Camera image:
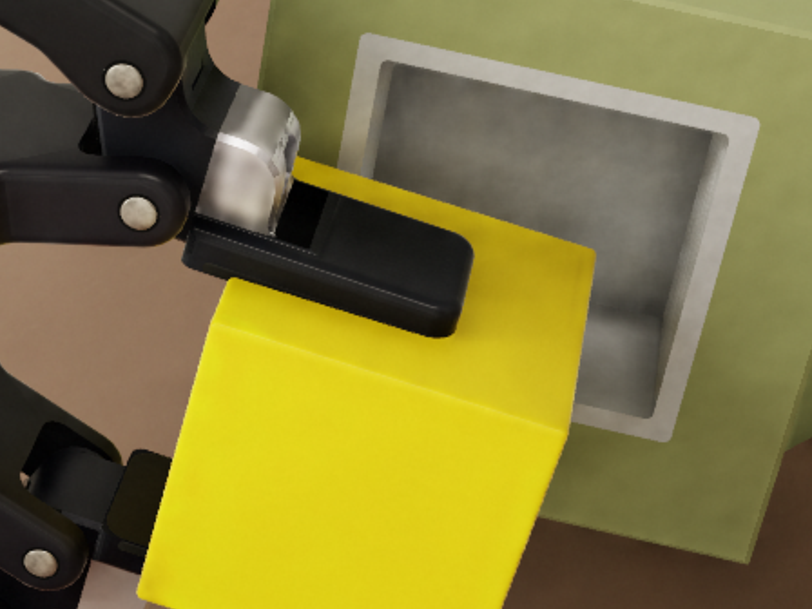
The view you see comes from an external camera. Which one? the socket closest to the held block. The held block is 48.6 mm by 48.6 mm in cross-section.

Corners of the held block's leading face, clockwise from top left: [281, 148], [598, 248], [504, 501], [207, 408]
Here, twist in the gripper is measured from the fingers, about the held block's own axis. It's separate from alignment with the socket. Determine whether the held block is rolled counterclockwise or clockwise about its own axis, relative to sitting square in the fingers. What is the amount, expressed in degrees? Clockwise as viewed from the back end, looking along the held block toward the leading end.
1 degree counterclockwise
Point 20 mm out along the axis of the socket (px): [506, 317]
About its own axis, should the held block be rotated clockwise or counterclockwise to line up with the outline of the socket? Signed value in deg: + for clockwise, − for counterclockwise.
-6
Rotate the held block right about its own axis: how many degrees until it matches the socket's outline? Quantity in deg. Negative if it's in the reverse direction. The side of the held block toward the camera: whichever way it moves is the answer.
-6
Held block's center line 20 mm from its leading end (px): [376, 403]
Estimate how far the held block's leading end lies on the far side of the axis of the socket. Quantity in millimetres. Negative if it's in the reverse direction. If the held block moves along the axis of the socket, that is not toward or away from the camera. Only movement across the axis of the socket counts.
19
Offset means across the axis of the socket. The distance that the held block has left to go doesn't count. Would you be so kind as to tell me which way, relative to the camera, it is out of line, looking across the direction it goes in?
Away from the camera
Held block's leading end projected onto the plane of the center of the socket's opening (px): [398, 324]
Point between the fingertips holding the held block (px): [425, 448]
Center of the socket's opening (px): [521, 245]
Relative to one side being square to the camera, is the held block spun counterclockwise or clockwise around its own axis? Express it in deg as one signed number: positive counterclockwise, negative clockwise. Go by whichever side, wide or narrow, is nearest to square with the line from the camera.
-2
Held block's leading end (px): [396, 331]
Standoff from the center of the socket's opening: 2 mm
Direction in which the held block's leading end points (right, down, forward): [0.16, -0.50, 0.85]
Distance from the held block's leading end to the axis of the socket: 24 mm
